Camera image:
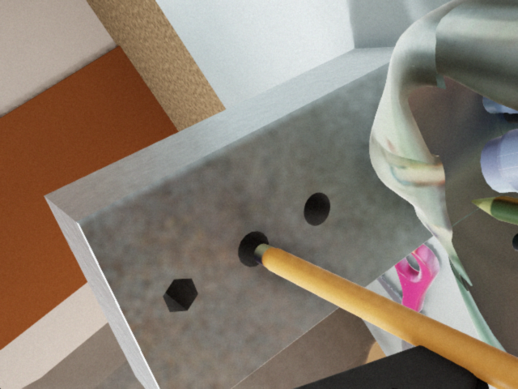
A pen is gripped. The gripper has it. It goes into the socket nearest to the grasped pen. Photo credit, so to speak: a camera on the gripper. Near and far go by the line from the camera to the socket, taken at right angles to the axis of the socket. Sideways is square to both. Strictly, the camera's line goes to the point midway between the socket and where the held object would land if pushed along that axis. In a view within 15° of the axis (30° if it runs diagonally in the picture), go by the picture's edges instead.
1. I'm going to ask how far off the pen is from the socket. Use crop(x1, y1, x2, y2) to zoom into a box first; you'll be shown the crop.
crop(200, 180, 330, 310)
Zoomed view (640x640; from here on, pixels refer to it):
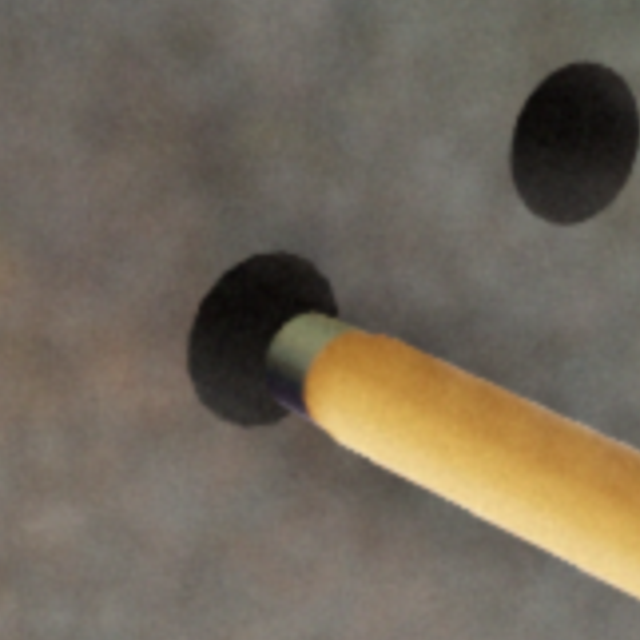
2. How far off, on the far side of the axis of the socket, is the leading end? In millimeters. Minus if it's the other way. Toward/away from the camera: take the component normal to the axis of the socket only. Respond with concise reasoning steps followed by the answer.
Leading end at (294, 355), socket at (264, 340)
Gap along the axis ≈ 0.6 mm
Pushed straight in, it lands at (288, 352)
Its miss has a component of 27.2 px away from the camera
Scale that way ≈ 11.89 px/mm
Offset = 27.2 / 11.89 = 2.3 mm
Answer: 2.3
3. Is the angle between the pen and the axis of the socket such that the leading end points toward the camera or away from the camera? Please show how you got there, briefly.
Leading end at (294, 355)
20 mm back along its center line: (490, 450)
If it were straight, that would be at (478, 445)
The difference has a component of 13.5 px away from the camera
At about 12.22 px/mm, that's 13.5 / 12.22 = 1.1 mm
Its rear end leans asin(1.1 / 20) = 3° that way, so its leading end points toward the camera
Answer: Toward
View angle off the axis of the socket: 37 degrees
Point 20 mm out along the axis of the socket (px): (446, 429)
